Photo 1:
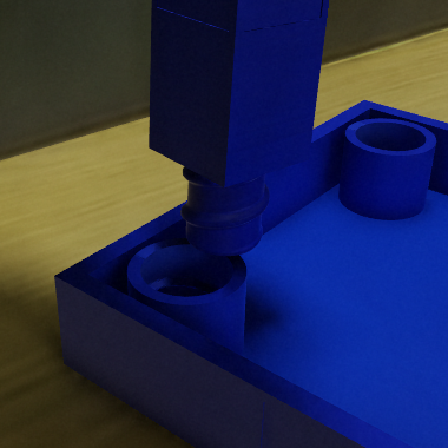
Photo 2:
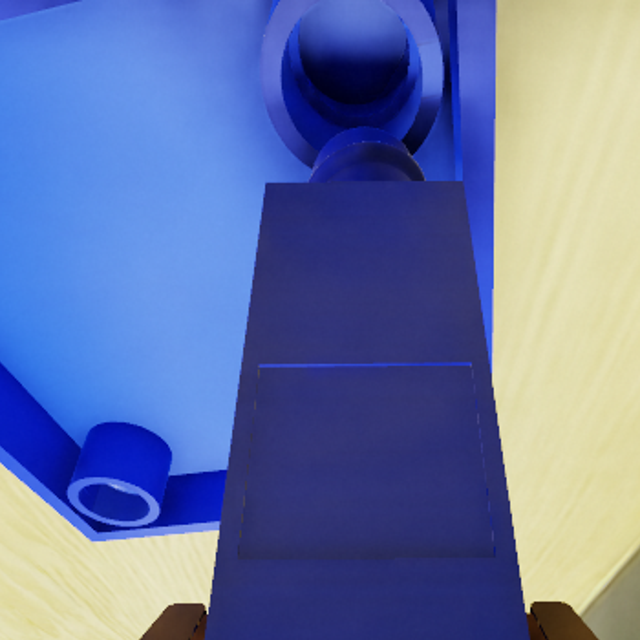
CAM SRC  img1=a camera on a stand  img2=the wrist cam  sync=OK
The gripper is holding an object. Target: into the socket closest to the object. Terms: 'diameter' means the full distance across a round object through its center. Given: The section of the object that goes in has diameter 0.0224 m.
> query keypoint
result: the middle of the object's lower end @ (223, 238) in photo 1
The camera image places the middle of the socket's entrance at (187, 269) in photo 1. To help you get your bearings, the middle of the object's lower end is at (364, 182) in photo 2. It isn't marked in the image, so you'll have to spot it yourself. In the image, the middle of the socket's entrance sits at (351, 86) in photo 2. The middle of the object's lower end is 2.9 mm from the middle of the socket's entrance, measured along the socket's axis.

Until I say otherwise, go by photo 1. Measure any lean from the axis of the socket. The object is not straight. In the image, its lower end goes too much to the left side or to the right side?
left
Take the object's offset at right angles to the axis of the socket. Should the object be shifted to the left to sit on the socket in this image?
Yes
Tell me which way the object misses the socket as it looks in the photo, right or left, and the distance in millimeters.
Right, 9.6 millimeters
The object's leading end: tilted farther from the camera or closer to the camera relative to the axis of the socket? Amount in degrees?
closer, 3°
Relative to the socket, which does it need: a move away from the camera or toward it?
toward
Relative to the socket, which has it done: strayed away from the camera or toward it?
away
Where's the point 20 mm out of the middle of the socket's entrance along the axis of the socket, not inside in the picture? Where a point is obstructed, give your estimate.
(186, 203)
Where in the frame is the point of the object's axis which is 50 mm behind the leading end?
(236, 58)
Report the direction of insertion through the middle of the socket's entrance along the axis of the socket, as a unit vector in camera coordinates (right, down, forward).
[0.00, 0.85, 0.52]
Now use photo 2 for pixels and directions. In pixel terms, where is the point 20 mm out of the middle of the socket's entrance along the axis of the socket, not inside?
(349, 143)
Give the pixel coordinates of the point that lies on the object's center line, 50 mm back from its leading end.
(365, 379)
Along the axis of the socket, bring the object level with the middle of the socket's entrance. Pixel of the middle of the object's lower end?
(364, 174)
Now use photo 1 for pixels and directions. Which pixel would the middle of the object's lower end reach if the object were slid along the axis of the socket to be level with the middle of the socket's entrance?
(222, 247)
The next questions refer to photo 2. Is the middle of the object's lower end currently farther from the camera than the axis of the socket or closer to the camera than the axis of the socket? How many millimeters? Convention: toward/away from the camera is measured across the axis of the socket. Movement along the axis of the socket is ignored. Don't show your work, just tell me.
farther, 14.3 mm
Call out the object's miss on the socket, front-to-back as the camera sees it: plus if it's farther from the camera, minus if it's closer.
+14.3 mm
